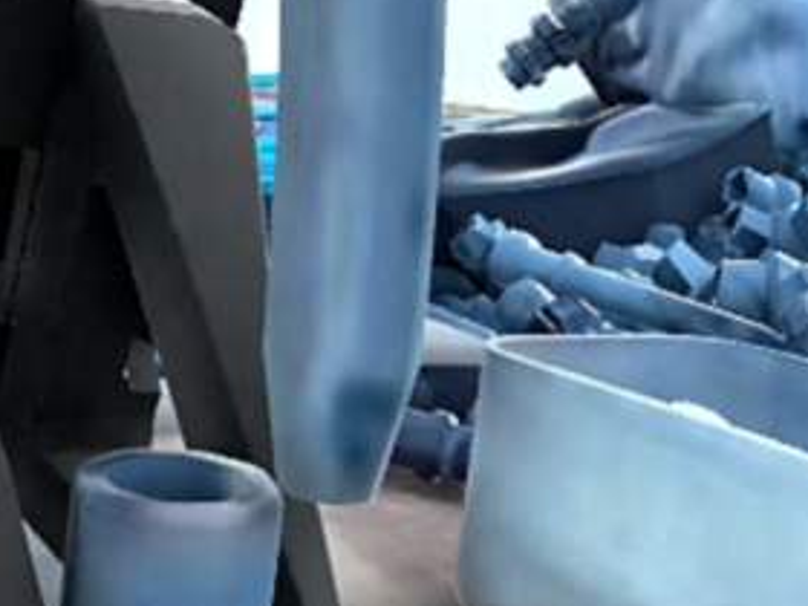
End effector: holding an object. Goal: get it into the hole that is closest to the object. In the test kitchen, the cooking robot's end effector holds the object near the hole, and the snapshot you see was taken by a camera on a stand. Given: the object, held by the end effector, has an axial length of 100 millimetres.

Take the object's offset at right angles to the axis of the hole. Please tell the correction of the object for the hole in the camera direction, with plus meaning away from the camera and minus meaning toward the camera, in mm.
+3.2 mm
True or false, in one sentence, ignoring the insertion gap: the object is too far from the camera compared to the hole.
False, it is not too far from the camera.
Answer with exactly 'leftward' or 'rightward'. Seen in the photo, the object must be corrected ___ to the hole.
leftward
